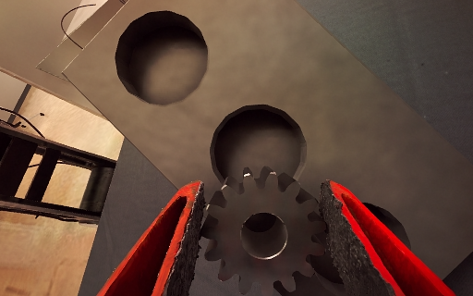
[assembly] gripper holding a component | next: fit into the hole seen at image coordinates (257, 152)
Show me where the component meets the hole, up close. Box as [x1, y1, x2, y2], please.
[120, 16, 400, 296]
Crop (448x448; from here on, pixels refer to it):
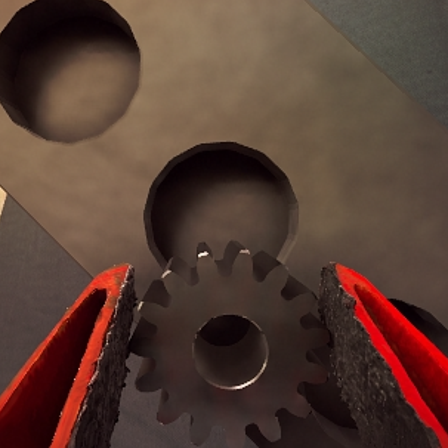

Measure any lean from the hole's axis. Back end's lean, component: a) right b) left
a

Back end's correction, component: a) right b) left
b

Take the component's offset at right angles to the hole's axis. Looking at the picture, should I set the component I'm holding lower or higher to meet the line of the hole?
higher

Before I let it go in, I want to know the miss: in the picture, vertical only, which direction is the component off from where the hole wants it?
Down

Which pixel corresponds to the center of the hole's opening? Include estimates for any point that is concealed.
(220, 218)

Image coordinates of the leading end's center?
(222, 317)

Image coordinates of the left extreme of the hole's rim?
(143, 218)

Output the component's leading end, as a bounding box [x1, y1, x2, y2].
[145, 240, 300, 395]

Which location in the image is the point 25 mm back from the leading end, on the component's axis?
(230, 351)

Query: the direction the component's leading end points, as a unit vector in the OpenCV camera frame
[0.02, -0.01, 1.00]

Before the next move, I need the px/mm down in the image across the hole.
3.3

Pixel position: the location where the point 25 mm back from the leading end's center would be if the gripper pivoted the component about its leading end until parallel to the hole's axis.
(226, 348)

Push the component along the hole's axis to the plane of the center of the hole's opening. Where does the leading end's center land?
(220, 306)

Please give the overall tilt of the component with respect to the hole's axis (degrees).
2 degrees
